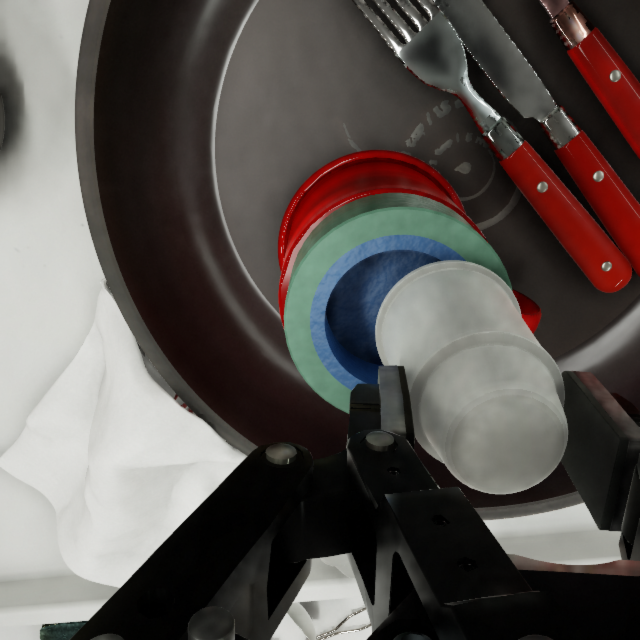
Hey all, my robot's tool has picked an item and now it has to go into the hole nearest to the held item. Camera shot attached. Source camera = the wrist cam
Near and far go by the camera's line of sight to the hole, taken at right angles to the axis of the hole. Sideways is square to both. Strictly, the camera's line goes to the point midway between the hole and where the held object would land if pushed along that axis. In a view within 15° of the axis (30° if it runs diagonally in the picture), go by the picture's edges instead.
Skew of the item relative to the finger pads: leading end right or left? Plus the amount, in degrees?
left, 3 degrees
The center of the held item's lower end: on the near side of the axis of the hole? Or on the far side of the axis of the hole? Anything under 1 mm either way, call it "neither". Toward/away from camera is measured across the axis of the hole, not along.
far side
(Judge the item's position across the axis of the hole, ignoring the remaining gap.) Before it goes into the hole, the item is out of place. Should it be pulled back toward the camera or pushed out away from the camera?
Pulled back
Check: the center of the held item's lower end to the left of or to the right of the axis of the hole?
right
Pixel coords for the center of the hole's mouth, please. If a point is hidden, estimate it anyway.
(398, 322)
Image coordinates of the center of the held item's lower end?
(447, 329)
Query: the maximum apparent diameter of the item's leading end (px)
147 px
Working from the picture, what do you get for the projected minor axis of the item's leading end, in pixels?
132 px
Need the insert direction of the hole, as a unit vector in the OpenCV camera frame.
[0.02, -0.35, 0.94]
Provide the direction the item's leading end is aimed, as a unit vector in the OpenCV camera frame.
[0.00, -0.35, 0.94]
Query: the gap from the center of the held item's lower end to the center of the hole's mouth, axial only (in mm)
1.1 mm
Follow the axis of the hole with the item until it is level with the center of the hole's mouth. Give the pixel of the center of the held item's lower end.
(446, 328)
